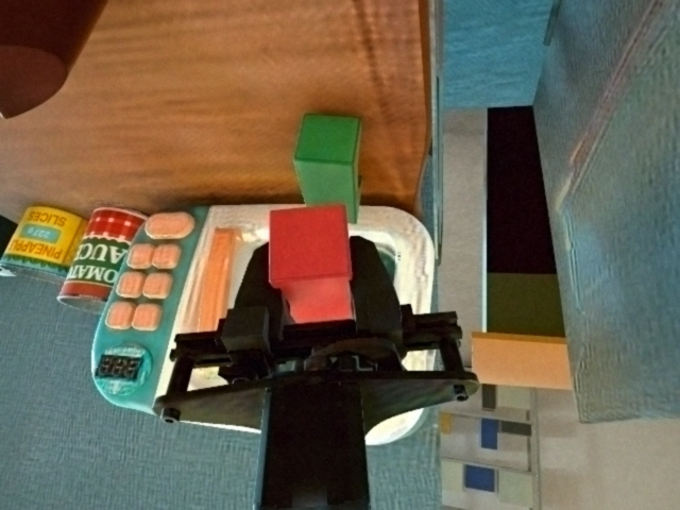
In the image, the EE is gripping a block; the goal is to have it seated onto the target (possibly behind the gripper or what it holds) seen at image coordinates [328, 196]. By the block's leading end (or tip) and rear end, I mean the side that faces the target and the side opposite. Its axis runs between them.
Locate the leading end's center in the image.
[315, 239]

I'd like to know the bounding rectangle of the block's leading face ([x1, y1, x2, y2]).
[268, 202, 351, 267]

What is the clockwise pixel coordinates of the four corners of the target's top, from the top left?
[291, 159], [354, 164], [357, 225], [308, 220]

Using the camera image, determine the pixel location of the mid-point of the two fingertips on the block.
[316, 258]

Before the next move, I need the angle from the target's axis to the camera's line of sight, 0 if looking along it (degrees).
59 degrees

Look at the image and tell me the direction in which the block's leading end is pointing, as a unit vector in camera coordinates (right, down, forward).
[-0.07, -0.91, 0.40]

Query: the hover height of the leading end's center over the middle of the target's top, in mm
38.5 mm

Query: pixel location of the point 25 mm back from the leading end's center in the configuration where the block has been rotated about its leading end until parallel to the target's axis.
[306, 292]

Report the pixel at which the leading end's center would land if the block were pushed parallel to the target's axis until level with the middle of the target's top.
[329, 168]

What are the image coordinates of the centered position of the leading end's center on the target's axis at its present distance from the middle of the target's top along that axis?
[316, 261]

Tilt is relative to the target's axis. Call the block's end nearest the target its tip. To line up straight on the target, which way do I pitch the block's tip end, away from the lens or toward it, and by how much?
Toward the lens, 2°

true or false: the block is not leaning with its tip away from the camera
false

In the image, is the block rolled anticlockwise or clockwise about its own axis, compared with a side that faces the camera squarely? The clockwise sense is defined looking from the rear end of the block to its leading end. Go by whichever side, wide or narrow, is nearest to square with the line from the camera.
Anticlockwise

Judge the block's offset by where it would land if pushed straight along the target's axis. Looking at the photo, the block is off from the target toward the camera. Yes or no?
Yes

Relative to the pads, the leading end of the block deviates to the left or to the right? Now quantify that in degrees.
0 degrees

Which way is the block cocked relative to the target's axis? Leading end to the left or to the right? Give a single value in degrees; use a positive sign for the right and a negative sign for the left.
-12

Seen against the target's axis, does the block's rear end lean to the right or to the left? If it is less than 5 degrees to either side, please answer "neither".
Right
